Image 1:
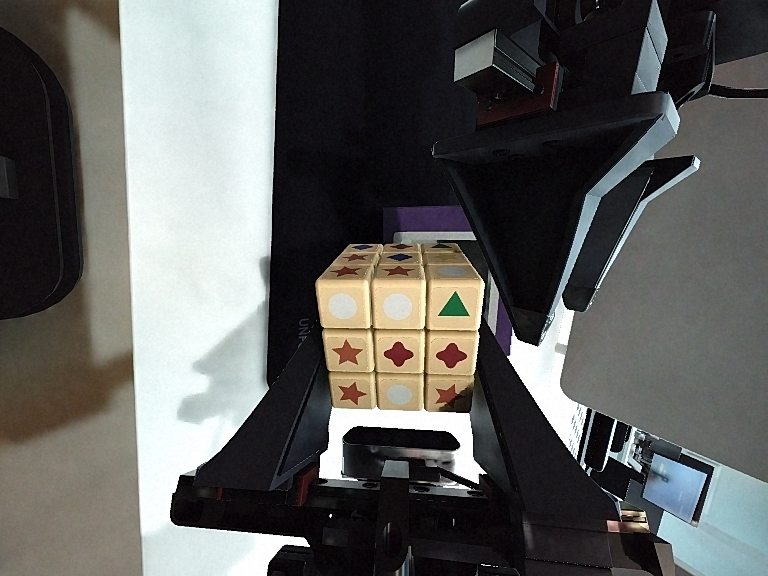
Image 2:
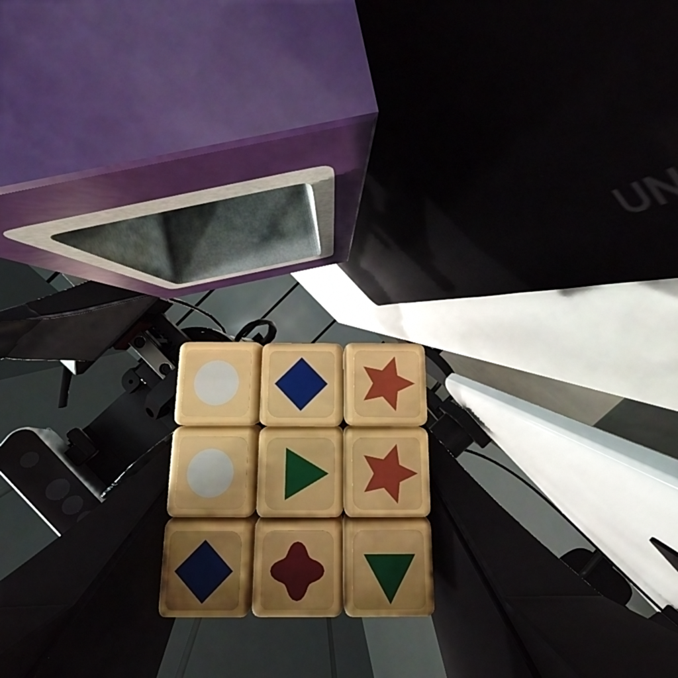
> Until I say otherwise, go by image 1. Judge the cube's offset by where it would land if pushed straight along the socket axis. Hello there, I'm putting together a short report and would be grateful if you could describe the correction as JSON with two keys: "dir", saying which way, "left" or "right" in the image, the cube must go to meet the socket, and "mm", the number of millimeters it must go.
{"dir": "right", "mm": 19.3}
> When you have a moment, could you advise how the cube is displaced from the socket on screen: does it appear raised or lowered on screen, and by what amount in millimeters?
Raised, 2.1 mm
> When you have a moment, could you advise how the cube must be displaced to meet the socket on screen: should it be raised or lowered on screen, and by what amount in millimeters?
Lowered, 2.1 mm
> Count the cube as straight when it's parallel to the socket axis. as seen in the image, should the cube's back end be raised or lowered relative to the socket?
it should be raised.
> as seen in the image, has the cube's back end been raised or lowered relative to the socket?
it's been lowered.
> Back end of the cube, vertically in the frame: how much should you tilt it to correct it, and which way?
9°, up
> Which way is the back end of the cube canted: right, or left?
It's canted right.
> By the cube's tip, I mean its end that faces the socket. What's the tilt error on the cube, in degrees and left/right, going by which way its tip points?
12° left
